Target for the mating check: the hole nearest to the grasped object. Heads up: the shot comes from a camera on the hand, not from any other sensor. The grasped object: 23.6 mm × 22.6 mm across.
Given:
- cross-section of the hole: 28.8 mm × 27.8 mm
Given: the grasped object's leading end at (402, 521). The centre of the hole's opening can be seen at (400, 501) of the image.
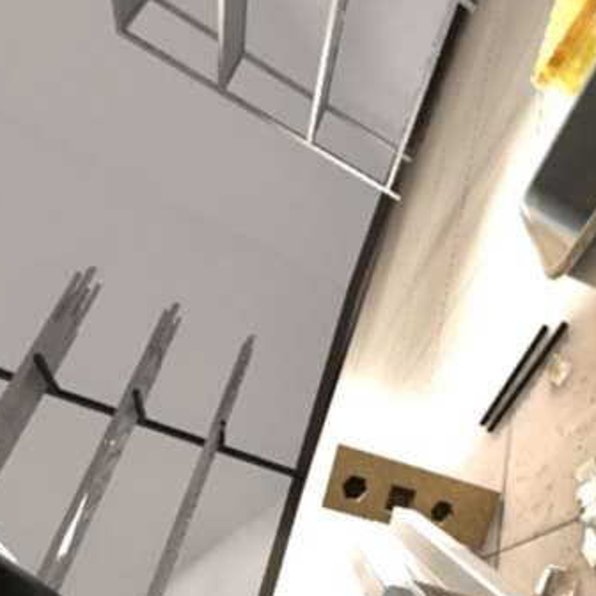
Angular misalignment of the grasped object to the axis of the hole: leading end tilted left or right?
Left

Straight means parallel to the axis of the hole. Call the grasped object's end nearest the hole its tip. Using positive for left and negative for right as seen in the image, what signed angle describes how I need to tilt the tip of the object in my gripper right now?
-3°

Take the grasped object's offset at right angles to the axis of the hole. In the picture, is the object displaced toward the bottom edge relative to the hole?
Yes

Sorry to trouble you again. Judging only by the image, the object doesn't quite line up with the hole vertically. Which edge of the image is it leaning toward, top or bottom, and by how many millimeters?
Bottom, 14 mm

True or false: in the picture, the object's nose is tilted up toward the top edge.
True

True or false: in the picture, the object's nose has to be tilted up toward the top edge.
False

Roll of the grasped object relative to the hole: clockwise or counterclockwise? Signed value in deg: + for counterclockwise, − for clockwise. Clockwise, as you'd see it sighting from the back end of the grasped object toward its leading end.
+2

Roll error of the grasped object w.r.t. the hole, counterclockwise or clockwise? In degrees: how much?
2 degrees counterclockwise

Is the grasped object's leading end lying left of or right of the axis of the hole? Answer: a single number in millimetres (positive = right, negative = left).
-7
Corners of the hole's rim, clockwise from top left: (391, 483), (416, 491), (408, 517), (383, 511)
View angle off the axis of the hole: 17 degrees

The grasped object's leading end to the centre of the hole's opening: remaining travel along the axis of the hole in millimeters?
Hard to tell from this far: roughly 21 to 66 mm. A closer look would settle it.
